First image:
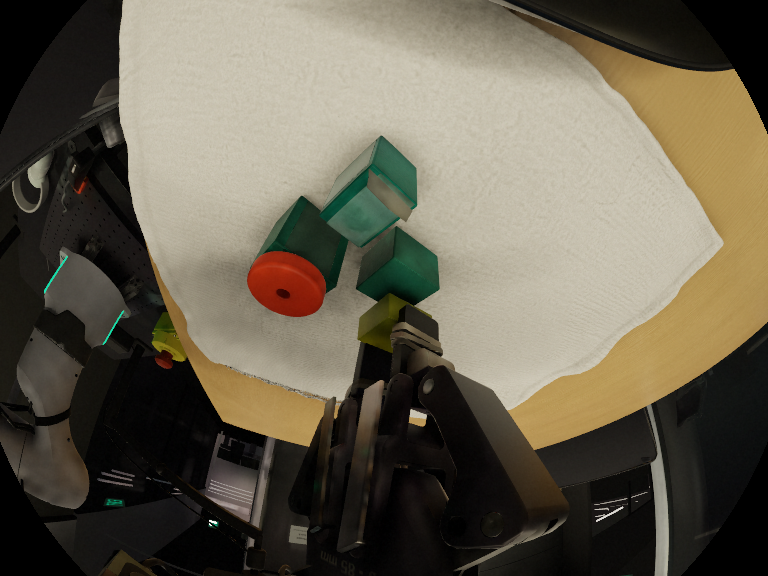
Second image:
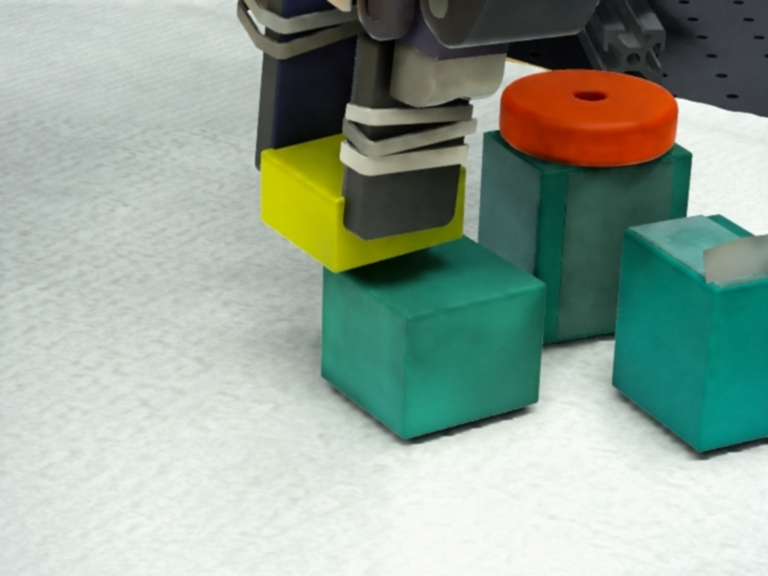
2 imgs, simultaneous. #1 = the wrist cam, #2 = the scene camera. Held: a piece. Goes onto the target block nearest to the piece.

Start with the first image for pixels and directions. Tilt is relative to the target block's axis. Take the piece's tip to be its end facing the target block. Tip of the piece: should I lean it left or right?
Right.

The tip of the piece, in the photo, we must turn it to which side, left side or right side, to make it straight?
right

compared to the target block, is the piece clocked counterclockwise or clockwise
counterclockwise

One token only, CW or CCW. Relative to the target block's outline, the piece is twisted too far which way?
CCW

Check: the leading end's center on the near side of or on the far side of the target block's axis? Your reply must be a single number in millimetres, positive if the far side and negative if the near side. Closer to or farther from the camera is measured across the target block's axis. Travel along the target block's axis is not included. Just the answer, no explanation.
14.8

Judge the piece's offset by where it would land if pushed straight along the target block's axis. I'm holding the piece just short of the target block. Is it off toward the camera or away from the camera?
It's off away from the camera.
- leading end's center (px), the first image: (395, 316)
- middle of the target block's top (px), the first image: (397, 289)
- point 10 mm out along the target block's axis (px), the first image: (396, 305)
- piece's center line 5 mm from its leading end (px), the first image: (395, 323)
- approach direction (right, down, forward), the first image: [0.08, -0.75, 0.66]
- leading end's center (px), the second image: (361, 230)
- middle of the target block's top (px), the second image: (433, 270)
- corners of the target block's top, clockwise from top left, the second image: (320, 257), (457, 228), (549, 283), (408, 316)
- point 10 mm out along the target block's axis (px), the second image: (435, 221)
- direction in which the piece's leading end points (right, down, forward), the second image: [-0.03, 0.89, 0.46]
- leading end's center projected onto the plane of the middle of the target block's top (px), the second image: (360, 258)
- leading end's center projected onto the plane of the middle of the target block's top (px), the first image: (396, 307)

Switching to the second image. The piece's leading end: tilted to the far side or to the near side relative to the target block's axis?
far side

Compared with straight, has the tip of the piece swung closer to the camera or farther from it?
farther
